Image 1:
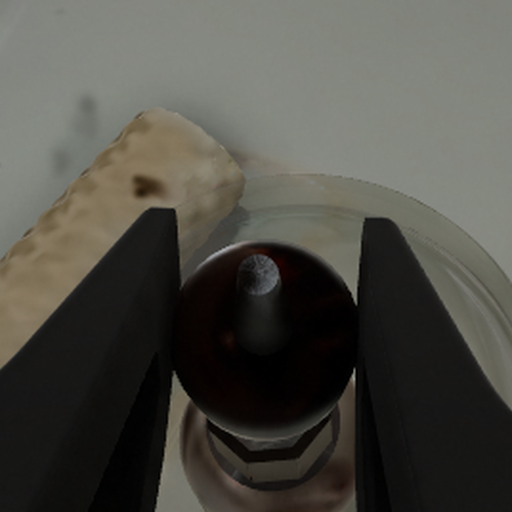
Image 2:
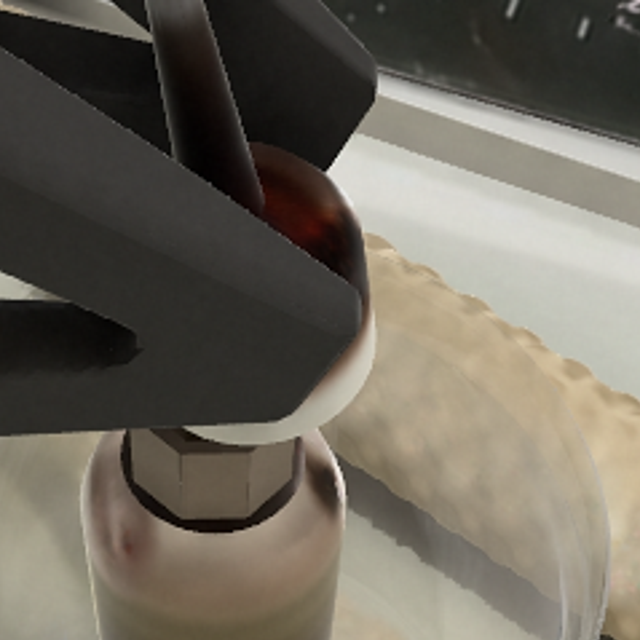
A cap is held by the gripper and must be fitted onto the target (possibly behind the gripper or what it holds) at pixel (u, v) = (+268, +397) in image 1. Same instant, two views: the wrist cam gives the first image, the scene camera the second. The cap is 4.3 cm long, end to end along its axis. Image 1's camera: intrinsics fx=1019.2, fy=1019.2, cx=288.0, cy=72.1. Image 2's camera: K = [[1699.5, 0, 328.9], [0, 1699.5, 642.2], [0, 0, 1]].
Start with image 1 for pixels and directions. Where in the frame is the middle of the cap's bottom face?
[266, 351]
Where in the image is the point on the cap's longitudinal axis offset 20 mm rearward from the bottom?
[263, 322]
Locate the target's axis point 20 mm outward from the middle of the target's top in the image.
[255, 342]
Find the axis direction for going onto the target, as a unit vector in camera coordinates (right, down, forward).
[0.05, 0.55, 0.83]
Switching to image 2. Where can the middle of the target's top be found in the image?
[212, 385]
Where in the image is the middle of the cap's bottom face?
[259, 353]
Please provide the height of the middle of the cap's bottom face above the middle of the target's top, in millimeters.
5.0
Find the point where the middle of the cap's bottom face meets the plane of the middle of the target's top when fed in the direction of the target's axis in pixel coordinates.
[257, 388]
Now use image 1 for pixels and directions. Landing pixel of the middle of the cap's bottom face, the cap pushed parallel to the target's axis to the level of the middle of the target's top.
[269, 364]
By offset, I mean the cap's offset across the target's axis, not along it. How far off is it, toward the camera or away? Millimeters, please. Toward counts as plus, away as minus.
-3.9 mm
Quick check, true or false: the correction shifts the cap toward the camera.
True
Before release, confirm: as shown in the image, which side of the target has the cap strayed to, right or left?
Right
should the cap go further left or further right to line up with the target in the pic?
further left
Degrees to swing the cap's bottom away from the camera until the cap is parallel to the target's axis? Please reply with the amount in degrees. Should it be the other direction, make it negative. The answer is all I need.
-11
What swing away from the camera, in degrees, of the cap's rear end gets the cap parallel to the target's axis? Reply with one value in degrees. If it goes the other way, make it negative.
11
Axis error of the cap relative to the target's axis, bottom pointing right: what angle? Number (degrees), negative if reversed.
-1
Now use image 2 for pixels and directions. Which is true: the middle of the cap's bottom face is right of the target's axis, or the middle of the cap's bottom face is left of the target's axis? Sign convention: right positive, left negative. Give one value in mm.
4.0
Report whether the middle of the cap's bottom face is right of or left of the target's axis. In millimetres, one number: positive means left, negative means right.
-4.0
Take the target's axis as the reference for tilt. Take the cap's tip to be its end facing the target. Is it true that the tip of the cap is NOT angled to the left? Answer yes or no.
yes
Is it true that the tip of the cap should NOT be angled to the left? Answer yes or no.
no
